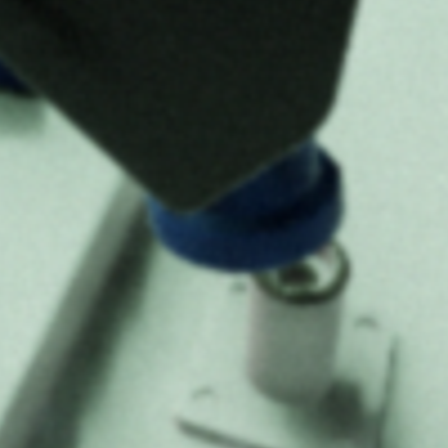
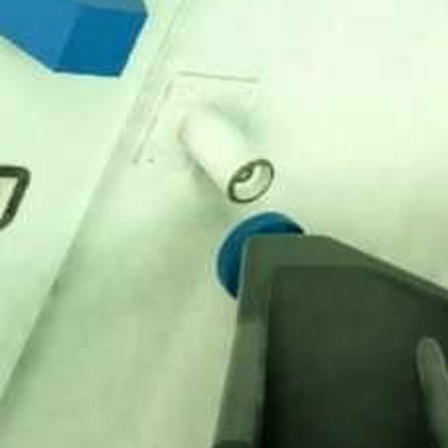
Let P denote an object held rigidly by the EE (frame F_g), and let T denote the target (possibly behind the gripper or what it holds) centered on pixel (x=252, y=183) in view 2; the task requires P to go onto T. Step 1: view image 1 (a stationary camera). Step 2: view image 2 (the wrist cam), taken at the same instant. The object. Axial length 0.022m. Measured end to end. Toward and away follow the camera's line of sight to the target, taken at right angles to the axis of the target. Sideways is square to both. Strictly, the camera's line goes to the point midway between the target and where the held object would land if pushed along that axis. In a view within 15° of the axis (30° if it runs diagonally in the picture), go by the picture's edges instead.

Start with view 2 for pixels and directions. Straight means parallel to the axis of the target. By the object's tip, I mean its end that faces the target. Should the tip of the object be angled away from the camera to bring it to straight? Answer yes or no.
no
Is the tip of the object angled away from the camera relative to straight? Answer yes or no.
yes
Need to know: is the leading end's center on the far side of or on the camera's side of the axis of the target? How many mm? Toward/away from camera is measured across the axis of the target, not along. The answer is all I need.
0 mm
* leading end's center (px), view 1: (245,213)
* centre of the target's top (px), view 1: (298,259)
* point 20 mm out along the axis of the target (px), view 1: (316,77)
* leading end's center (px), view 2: (257,253)
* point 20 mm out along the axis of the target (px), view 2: (327,265)
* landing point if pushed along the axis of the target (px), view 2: (220,211)
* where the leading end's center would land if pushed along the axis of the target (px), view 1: (241,299)
